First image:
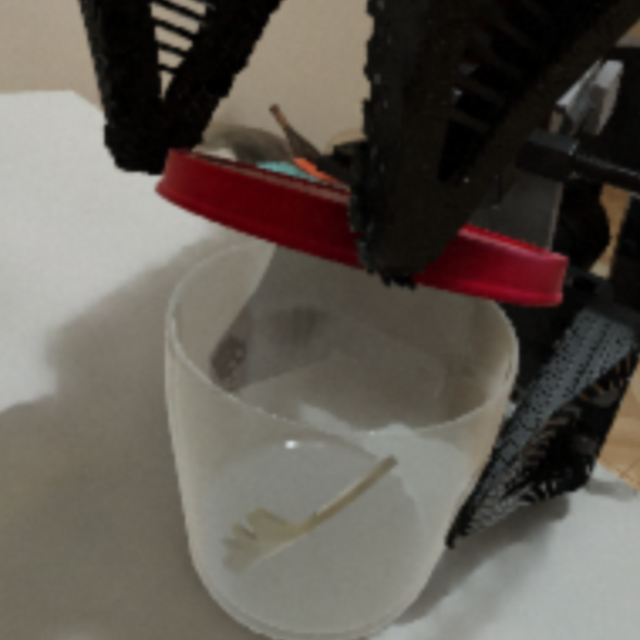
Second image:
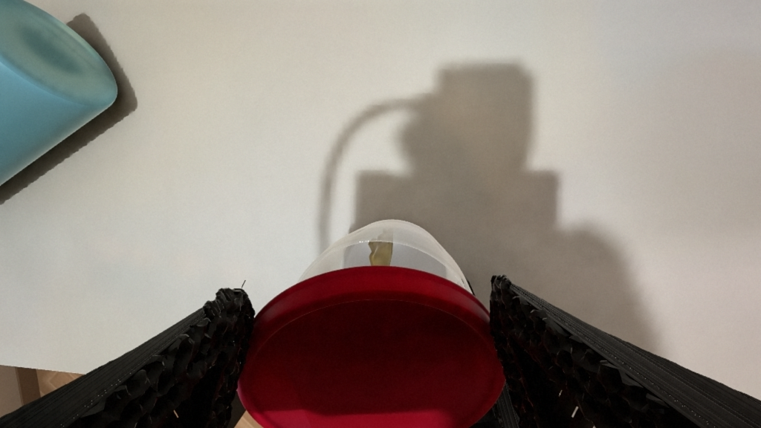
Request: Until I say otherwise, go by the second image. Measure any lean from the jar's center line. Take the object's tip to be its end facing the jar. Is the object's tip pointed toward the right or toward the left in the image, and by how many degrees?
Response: Toward the left, 12°
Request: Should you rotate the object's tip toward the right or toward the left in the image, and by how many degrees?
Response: Toward the right, 12°
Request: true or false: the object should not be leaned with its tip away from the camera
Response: false
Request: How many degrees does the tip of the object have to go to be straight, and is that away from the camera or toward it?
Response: 18°, away from the camera
